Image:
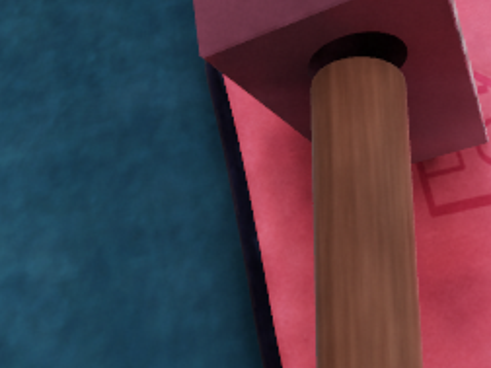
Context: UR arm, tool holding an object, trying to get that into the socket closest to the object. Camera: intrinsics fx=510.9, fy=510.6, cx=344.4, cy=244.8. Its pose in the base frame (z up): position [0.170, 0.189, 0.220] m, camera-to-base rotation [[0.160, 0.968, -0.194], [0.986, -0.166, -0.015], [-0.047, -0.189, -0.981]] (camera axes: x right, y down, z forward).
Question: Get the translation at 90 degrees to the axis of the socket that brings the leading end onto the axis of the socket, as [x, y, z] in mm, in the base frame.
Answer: [0.0, 0.4, 3.6]
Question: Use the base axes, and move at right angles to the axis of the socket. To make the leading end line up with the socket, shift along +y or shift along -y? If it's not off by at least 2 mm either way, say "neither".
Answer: neither
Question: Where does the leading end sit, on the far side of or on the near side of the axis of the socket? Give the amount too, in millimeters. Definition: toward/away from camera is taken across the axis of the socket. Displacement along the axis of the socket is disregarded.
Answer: 3.6 mm to the far side
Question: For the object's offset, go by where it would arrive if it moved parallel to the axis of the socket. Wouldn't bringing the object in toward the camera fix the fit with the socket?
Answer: Yes
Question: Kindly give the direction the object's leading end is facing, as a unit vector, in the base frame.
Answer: [-0.99, 0.13, -0.01]
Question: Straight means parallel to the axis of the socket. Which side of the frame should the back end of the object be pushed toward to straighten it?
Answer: Right
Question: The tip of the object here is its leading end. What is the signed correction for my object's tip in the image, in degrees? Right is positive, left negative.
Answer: -7°
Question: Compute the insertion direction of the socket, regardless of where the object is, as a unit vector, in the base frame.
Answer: [-1.00, 0.00, 0.00]
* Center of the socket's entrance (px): [357, 63]
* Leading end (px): [357, 78]
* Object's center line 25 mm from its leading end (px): [361, 168]
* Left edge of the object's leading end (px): [313, 82]
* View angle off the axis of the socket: 60°
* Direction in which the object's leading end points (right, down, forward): [-0.03, -0.98, 0.20]
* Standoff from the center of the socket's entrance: 2.3 mm
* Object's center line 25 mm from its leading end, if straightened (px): [374, 168]
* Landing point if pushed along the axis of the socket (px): [356, 70]
